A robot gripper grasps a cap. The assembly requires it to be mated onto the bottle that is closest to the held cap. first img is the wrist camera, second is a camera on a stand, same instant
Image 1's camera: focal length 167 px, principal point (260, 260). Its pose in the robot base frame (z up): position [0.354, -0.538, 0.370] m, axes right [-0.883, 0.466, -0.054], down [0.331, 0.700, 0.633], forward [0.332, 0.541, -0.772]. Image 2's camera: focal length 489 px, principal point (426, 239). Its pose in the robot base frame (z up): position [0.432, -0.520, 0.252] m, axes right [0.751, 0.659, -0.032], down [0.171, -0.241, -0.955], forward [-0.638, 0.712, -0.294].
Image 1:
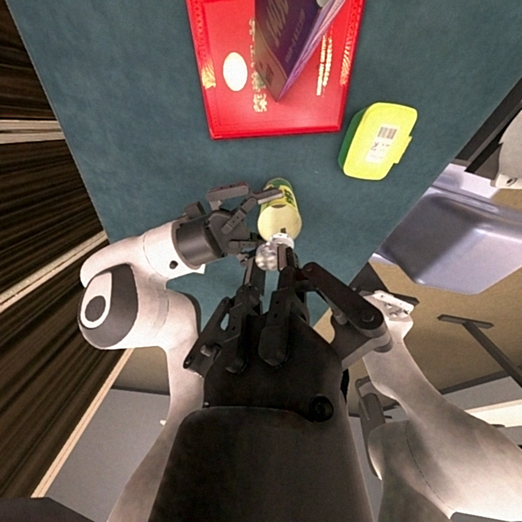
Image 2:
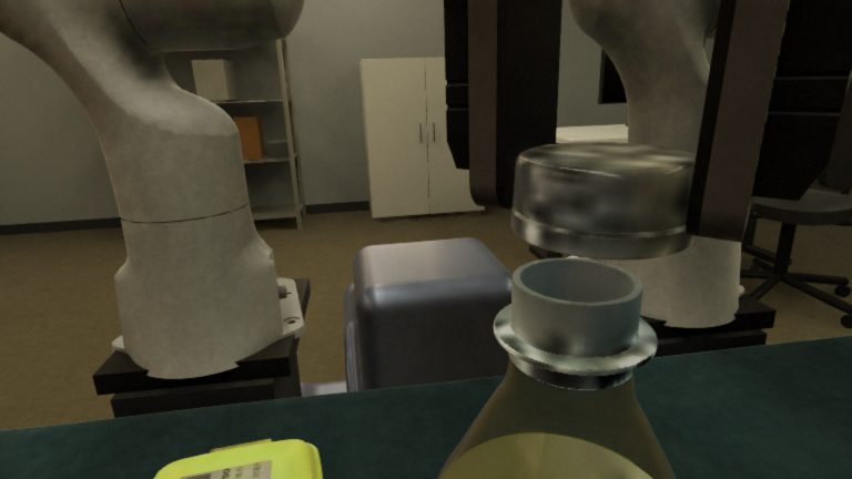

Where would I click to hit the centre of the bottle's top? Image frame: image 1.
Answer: (280, 251)
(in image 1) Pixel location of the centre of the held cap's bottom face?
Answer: (269, 254)
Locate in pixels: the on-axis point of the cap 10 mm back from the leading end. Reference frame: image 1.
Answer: (269, 259)
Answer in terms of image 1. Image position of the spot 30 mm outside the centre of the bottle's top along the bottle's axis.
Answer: (281, 268)
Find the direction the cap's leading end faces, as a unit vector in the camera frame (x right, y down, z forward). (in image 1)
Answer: [0.09, -0.62, 0.78]
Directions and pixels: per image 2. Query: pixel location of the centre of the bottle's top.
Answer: (575, 277)
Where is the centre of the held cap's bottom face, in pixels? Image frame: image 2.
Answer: (597, 229)
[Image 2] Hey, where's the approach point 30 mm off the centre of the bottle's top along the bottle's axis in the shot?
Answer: (585, 123)
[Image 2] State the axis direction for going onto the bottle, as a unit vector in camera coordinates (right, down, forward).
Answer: [0.03, 0.96, 0.29]
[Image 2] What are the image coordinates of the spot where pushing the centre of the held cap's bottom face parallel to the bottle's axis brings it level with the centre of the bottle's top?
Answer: (591, 307)
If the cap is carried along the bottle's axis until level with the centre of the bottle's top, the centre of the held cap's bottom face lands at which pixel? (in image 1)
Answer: (269, 246)
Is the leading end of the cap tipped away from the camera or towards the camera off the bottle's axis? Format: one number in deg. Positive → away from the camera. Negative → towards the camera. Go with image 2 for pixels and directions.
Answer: 2
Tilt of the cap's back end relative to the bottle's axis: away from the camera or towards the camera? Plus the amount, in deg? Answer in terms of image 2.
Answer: Towards, 2°
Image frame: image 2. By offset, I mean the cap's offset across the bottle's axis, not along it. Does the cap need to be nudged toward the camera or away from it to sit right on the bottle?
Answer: Away from it
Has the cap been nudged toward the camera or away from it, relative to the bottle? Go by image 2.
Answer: Toward it
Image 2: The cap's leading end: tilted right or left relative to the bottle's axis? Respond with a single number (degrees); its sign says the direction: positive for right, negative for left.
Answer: -1
